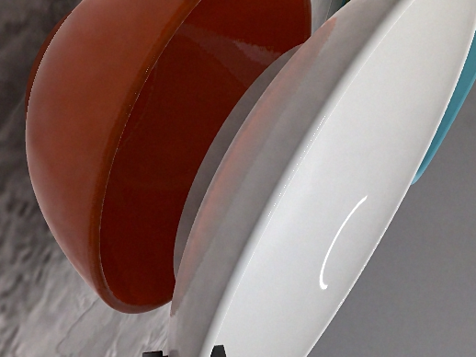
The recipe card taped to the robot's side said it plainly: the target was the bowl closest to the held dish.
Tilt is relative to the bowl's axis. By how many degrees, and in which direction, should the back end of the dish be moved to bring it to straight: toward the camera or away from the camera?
2.8°, away from the camera

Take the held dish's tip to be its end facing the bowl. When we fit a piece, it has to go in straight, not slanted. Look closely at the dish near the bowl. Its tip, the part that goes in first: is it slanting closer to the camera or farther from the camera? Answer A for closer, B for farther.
B

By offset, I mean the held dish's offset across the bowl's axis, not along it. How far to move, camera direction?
7.9 mm toward the camera.

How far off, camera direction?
7.9 mm too far from the camera.

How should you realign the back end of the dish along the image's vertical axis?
Tilt it up

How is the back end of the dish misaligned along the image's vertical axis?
Tilted down
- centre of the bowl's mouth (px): x=222, y=149
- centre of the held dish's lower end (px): x=263, y=177
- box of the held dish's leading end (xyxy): [173, 40, 336, 298]
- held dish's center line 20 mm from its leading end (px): x=318, y=207
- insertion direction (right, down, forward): [-0.85, -0.44, 0.29]
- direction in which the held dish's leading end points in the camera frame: [-0.81, -0.48, 0.33]
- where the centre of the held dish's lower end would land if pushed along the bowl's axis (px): x=227, y=160
